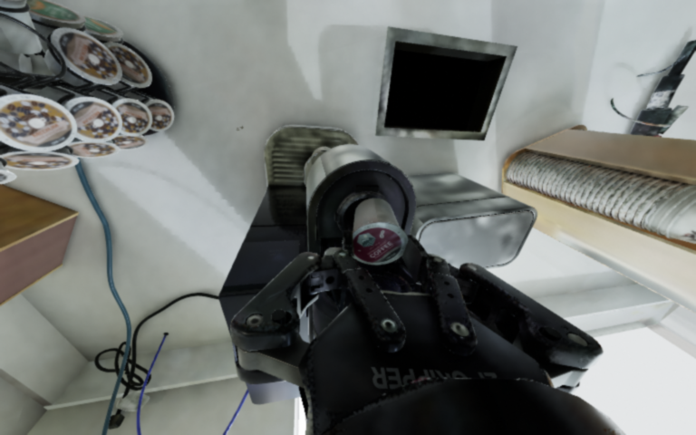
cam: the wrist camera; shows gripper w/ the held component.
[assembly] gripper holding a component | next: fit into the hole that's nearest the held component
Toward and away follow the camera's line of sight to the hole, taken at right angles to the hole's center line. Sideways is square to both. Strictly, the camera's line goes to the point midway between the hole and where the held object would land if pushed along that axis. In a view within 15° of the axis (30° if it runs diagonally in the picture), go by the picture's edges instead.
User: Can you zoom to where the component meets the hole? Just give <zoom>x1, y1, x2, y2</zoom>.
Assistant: <zoom>330, 170, 440, 280</zoom>
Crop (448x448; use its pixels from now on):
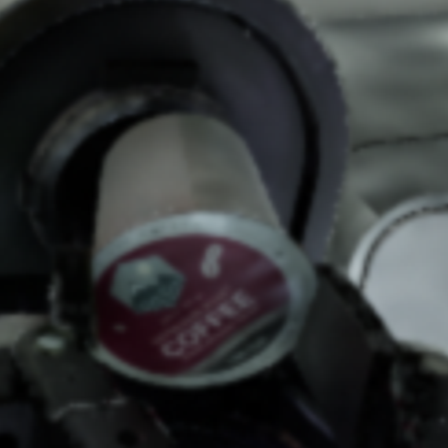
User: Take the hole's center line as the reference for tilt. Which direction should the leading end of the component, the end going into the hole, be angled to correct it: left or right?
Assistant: left
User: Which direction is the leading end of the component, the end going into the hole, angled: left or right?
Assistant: right
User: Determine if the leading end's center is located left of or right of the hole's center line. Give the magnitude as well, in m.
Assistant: 0.010 m right
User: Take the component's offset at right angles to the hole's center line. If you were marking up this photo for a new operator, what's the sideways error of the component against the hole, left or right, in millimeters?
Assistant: Right, 10 mm
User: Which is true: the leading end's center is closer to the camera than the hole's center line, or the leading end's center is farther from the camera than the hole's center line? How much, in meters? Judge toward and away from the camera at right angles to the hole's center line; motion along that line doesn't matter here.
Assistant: 0.004 m closer
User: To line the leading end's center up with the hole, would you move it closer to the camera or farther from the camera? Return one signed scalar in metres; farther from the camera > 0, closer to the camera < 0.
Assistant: 0.004
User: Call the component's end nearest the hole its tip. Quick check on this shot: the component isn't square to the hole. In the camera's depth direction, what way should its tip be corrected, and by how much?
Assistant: Away from the camera, 2°
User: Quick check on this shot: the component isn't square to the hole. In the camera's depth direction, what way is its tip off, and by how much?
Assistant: Toward the camera, 2°
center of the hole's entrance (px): (142, 195)
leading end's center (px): (176, 175)
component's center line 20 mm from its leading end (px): (183, 228)
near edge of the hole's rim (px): (100, 126)
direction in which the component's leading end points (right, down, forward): [0.02, -0.61, 0.79]
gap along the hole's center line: 0.006 m
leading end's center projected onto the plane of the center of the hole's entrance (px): (169, 165)
